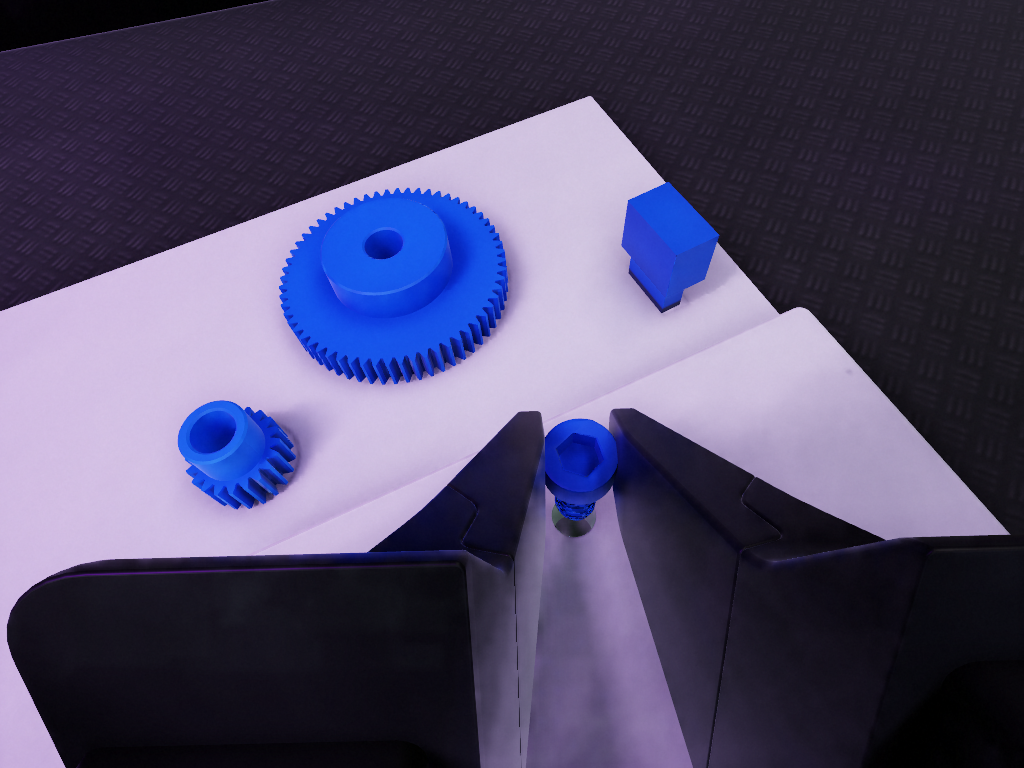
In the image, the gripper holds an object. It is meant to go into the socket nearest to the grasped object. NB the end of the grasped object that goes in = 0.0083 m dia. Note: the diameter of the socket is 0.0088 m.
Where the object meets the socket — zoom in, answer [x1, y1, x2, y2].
[490, 420, 640, 570]
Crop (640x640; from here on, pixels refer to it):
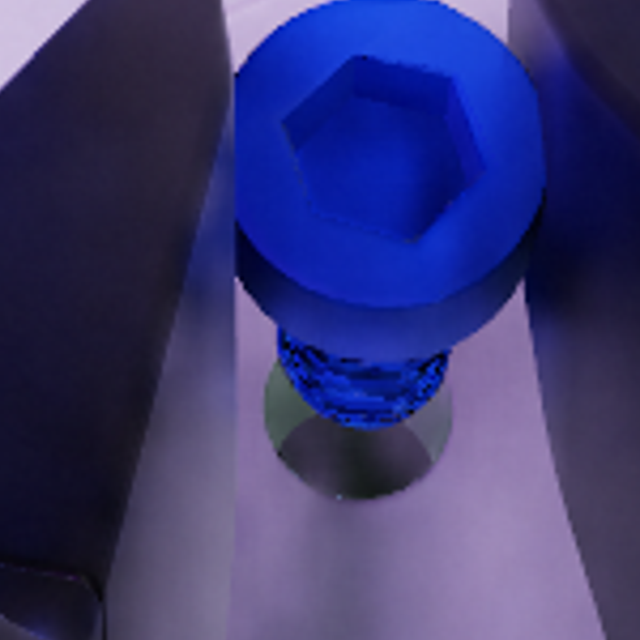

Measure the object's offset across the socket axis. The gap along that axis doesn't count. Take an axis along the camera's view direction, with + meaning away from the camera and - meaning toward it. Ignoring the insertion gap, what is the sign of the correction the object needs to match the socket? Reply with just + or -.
-

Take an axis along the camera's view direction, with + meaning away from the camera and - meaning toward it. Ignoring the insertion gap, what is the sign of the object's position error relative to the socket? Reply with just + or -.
+

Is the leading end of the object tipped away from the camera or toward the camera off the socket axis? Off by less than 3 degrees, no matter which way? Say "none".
Away

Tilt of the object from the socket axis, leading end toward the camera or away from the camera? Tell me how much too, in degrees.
Away, 4.4 degrees

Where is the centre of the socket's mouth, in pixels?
(357, 405)

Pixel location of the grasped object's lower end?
(363, 342)

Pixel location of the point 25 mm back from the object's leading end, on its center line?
(373, 178)

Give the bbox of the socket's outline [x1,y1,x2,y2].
[265, 317, 450, 496]

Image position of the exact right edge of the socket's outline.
(451, 413)

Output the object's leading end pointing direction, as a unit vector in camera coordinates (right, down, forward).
[0.07, 0.43, 0.90]

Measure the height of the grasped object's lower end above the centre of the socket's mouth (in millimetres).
3.8 mm

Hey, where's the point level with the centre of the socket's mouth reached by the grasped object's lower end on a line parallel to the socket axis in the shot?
(361, 368)
